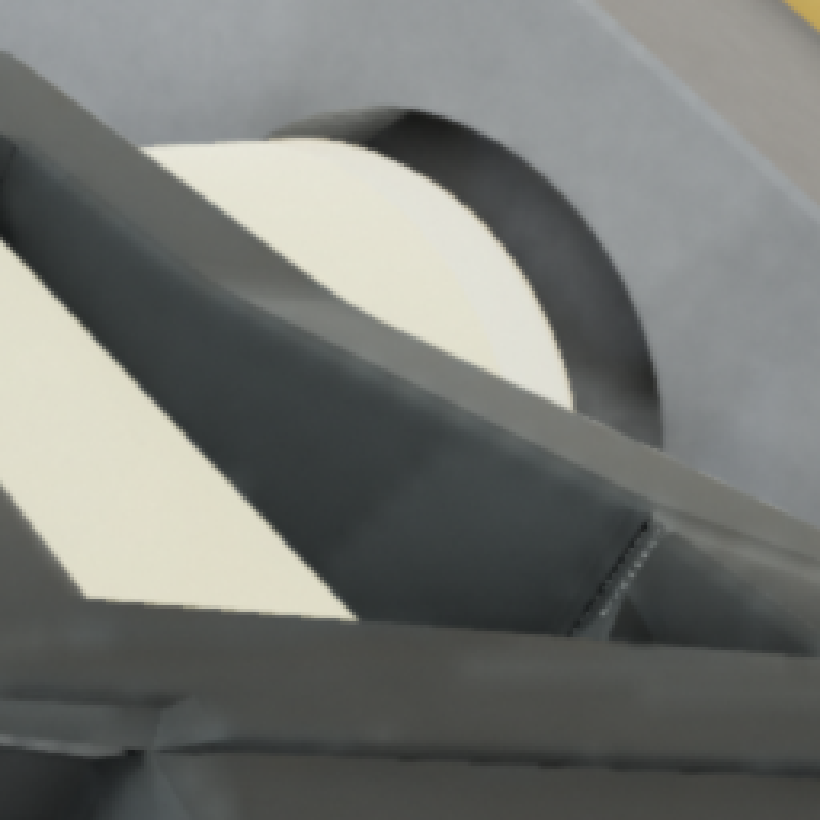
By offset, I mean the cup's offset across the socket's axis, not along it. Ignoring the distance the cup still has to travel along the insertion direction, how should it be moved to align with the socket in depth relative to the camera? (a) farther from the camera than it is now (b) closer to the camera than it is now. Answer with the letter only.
b
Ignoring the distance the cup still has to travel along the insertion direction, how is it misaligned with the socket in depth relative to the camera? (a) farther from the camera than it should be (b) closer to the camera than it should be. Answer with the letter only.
a
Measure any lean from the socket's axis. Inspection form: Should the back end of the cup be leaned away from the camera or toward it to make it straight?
The back end should be leaned 3° toward the camera.
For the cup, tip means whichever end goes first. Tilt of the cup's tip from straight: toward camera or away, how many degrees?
Toward, 3°
